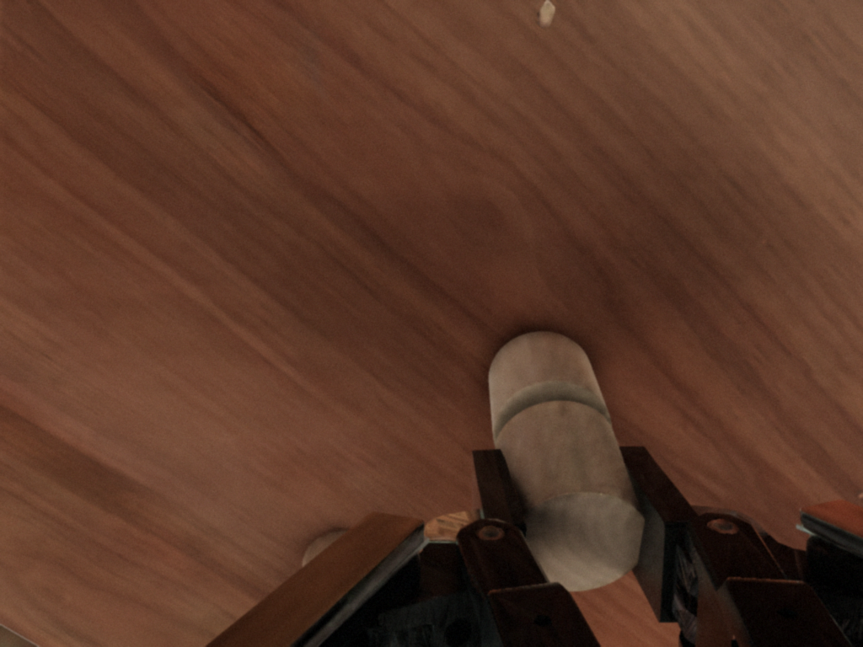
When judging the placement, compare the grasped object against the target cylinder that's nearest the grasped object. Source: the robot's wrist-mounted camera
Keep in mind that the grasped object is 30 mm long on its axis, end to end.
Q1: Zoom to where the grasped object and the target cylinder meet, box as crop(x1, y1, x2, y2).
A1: crop(390, 320, 690, 620)
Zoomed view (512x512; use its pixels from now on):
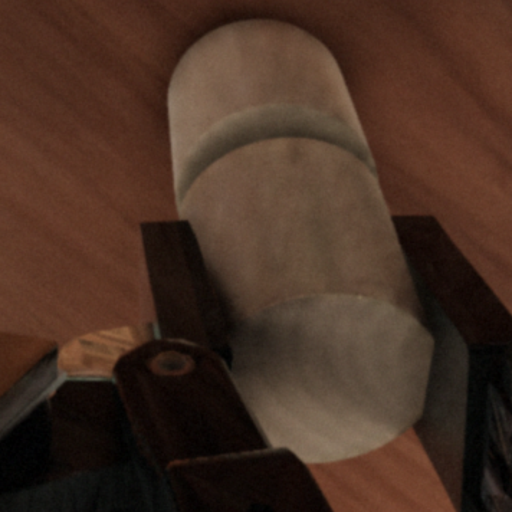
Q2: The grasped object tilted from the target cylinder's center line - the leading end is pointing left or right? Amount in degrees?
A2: 2° left
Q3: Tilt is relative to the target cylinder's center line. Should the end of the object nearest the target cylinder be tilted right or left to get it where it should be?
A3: right
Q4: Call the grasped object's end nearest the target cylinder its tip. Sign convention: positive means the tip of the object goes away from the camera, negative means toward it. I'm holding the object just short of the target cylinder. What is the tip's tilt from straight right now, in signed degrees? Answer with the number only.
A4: -6
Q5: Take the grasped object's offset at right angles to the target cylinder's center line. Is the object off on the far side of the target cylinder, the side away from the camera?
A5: Yes
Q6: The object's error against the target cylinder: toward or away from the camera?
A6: Away
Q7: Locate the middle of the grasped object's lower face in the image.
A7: (280, 218)
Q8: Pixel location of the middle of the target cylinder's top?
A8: (276, 194)
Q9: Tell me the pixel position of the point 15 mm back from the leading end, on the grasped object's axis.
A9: (300, 293)
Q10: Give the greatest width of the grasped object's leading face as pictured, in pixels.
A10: 206
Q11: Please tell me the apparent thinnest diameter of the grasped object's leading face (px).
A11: 156
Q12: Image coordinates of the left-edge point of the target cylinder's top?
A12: (176, 213)
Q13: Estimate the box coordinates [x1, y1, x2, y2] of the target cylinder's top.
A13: [175, 105, 379, 278]
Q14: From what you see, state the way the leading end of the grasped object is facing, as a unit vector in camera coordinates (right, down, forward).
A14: [-0.02, -0.49, 0.87]
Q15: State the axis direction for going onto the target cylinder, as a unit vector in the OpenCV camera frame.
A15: [0.04, -0.40, 0.91]
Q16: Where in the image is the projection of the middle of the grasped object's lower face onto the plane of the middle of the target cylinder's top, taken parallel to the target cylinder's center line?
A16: (277, 203)
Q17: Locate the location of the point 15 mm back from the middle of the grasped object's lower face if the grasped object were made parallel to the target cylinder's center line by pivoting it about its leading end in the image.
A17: (294, 284)
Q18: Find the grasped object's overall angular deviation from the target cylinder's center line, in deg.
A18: 7
